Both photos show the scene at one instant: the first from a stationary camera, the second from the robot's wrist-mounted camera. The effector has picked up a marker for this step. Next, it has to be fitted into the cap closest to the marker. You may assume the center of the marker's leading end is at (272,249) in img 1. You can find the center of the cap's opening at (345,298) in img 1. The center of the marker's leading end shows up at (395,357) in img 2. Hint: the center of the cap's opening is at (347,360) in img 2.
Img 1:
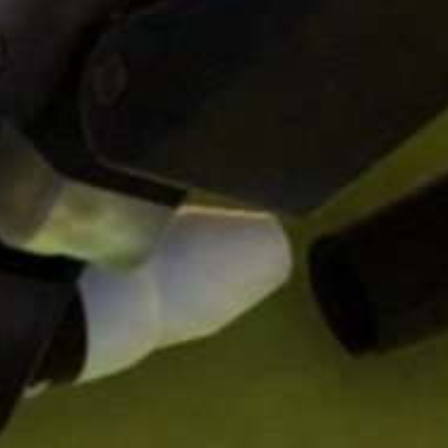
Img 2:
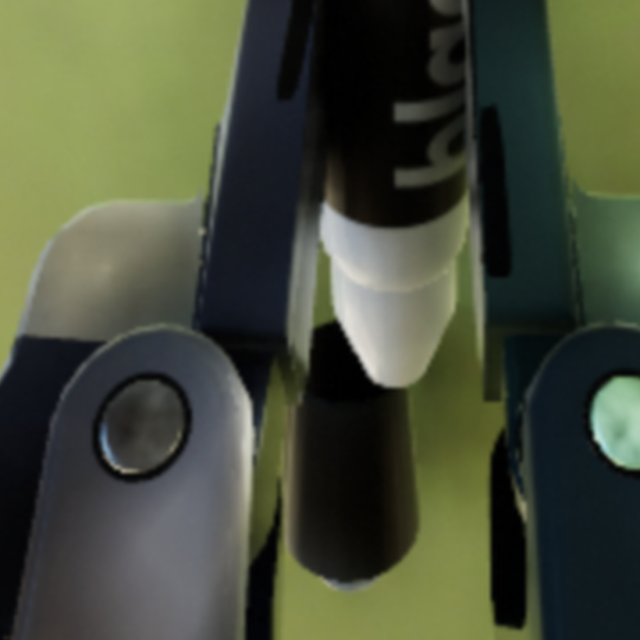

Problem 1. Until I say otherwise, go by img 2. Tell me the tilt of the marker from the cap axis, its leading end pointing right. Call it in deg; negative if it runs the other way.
+1
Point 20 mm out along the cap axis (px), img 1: (189,368)
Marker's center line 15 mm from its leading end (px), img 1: (155,280)
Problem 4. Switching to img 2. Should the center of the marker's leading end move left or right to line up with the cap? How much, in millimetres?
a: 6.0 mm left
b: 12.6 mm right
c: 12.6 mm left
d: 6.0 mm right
a
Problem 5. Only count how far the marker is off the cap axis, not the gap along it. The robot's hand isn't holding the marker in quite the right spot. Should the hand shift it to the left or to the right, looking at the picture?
It should shift it to the left.
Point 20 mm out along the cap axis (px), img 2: (345,219)
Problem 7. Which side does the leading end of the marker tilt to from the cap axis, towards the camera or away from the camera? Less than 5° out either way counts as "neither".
Away
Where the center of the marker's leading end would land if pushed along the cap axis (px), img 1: (311,231)
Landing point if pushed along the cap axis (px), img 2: (395,394)
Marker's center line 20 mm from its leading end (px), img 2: (393,229)
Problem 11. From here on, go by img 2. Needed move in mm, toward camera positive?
-5.7 mm
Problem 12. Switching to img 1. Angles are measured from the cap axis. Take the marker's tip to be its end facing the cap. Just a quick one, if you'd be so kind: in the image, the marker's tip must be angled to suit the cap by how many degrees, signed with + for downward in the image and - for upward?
-8°
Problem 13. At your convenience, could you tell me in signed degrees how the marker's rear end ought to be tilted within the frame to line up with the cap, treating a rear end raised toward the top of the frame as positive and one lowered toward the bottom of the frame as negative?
-8°
